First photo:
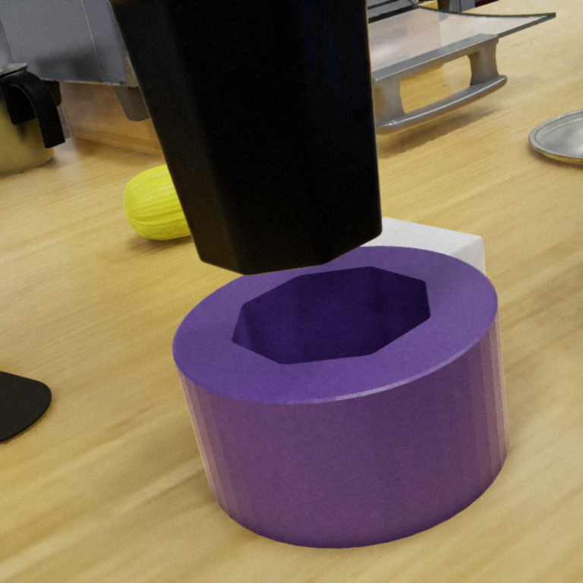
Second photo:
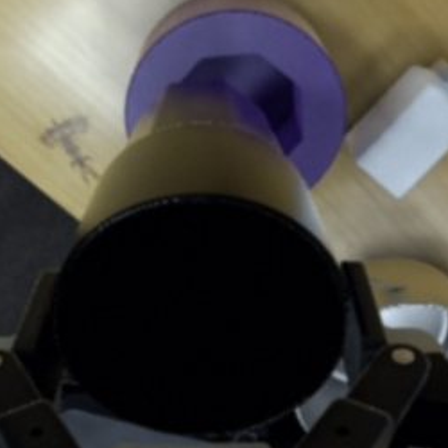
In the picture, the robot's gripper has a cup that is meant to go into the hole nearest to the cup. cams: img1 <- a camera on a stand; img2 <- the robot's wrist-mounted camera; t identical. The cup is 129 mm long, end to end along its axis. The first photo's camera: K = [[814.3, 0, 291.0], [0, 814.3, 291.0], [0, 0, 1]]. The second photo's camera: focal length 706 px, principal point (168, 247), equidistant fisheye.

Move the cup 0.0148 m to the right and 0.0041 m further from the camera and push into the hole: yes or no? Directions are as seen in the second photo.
Yes. It's already straight, so go ahead.
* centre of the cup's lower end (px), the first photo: (293, 236)
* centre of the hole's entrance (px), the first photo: (330, 310)
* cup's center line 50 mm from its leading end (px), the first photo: (256, 55)
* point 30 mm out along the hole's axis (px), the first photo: (314, 221)
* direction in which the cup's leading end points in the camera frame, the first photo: [0.19, 0.90, 0.40]
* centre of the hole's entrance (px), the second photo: (235, 119)
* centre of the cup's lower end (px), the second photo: (201, 138)
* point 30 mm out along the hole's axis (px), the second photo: (238, 144)
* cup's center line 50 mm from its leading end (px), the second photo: (201, 191)
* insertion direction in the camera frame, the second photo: [0.06, -0.52, 0.85]
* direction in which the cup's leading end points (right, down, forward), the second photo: [0.04, -0.51, 0.86]
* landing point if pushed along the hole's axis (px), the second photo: (202, 111)
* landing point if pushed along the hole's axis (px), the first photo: (312, 334)
